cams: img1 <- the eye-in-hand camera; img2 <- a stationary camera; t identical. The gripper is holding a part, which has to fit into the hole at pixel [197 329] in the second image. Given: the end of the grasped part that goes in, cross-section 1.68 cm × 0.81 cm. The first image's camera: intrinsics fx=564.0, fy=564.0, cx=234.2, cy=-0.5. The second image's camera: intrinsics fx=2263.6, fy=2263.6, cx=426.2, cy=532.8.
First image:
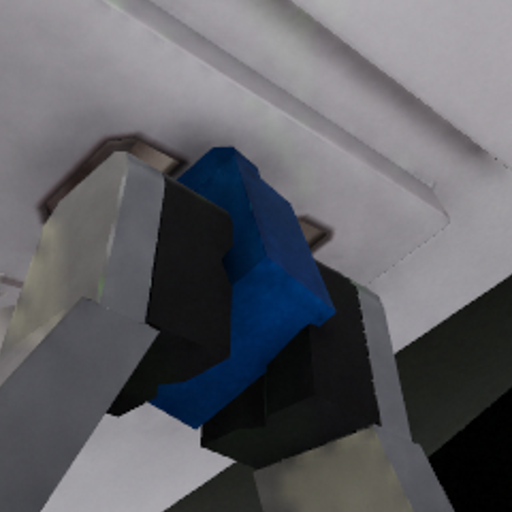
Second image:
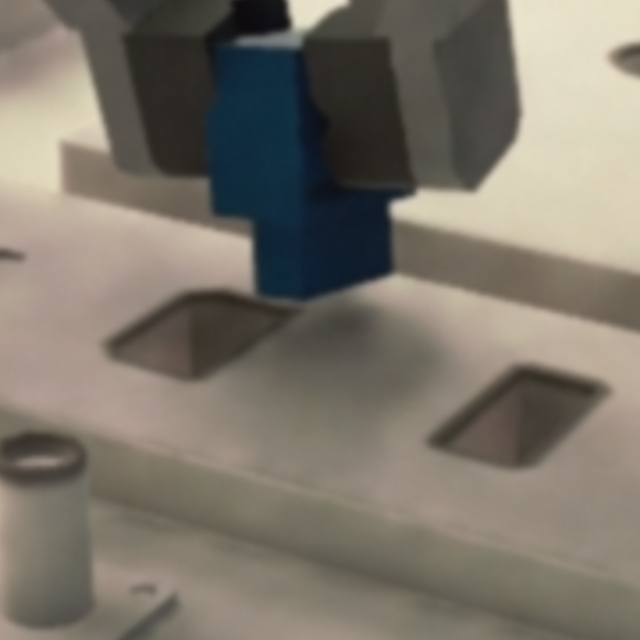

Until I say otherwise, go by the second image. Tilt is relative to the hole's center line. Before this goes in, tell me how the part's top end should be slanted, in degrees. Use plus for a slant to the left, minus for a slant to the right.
-3.7°

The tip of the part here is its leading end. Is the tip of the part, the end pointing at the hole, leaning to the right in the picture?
Yes

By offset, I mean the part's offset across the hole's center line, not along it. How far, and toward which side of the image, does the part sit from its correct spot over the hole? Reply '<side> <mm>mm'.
right 12.7mm

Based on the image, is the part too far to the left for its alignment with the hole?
No

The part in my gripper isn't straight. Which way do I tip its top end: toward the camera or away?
Toward the camera.

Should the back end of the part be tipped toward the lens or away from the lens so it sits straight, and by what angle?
Toward the lens, 12.0°

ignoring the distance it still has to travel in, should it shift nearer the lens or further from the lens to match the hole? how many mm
nearer the lens, 4.1 mm

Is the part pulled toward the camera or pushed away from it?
pushed

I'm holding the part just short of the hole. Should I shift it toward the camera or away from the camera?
I should shift it toward the camera.
